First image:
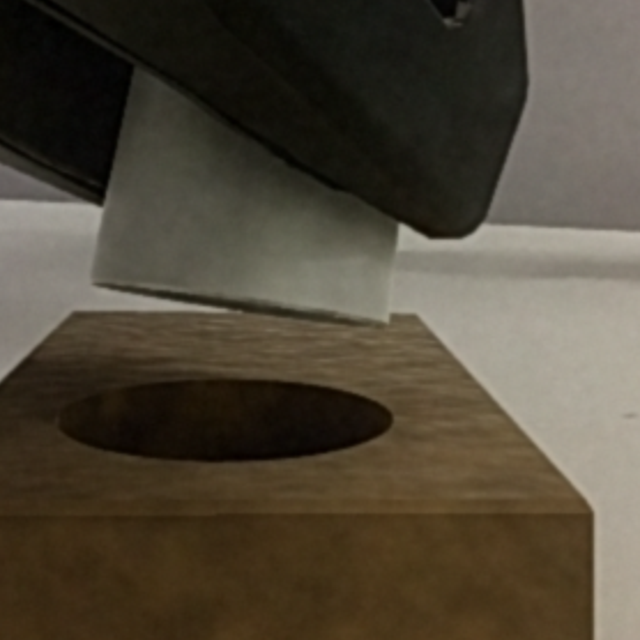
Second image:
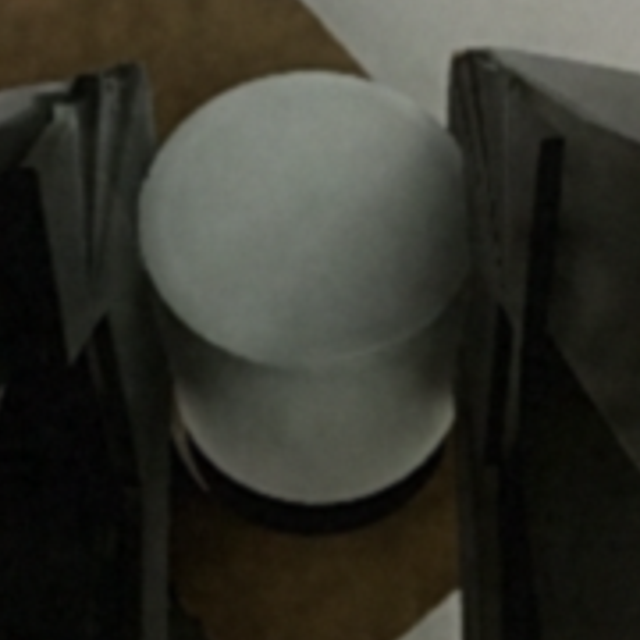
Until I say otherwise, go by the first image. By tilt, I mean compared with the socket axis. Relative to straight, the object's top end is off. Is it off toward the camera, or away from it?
away
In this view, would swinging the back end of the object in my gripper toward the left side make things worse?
No
